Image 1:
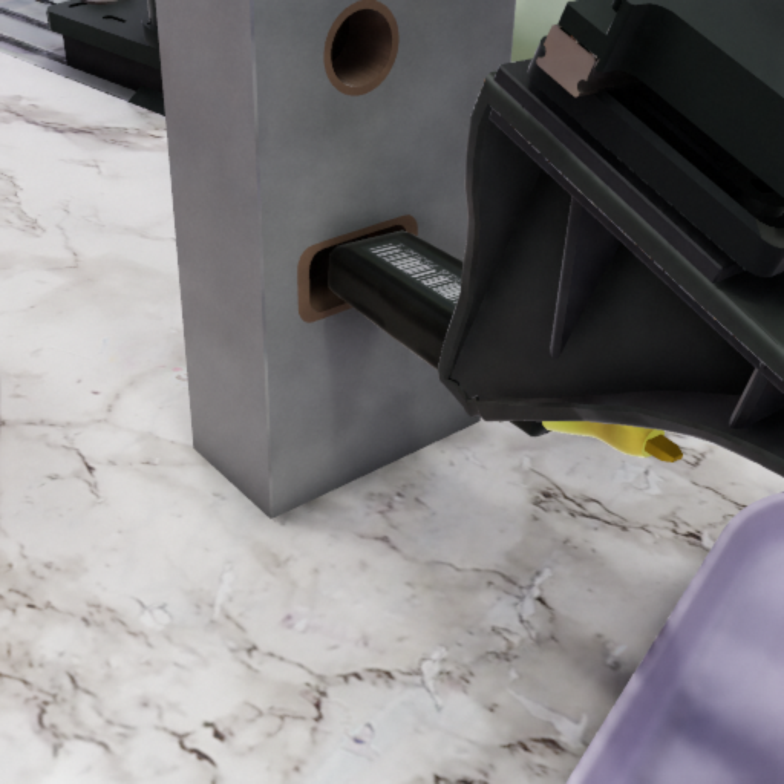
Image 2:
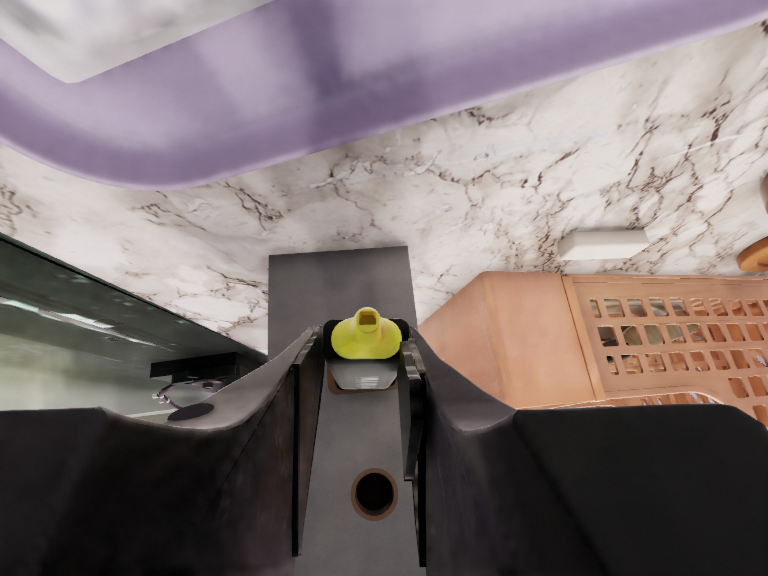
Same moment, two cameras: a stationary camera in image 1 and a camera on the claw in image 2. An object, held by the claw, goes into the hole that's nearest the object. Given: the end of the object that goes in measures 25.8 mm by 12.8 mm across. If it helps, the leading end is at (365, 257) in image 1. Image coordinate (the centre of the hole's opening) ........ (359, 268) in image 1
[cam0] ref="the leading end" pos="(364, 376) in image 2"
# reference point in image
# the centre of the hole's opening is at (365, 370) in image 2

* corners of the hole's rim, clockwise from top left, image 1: (309, 253), (407, 221), (405, 281), (310, 316)
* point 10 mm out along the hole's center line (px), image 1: (384, 283)
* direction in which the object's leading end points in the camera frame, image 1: [-0.61, -0.46, 0.65]
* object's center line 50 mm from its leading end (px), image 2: (365, 354)
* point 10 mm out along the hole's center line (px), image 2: (364, 366)
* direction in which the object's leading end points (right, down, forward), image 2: [-0.05, 0.37, 0.93]
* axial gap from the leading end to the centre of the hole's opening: 1.6 mm
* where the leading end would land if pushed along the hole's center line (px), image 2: (364, 377)
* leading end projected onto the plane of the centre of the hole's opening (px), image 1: (361, 255)

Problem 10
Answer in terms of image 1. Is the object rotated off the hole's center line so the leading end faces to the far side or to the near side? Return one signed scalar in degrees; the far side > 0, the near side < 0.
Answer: +1

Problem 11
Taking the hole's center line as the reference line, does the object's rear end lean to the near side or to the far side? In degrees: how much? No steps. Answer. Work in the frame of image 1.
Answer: near side, 1 degree

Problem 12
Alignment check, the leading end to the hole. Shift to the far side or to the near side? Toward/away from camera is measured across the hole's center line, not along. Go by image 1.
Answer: far side

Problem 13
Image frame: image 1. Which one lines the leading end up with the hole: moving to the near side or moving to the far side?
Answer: far side

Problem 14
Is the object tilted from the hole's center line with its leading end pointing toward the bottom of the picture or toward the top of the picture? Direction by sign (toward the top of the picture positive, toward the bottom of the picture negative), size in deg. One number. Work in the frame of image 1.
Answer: +1

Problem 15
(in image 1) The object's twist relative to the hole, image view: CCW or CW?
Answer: CW

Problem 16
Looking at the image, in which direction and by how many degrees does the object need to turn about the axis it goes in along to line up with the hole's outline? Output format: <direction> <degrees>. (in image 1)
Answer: counterclockwise 4

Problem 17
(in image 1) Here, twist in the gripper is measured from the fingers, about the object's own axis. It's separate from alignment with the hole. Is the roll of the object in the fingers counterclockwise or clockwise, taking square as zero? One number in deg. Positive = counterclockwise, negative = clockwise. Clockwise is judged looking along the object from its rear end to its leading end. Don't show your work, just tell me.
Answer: +1
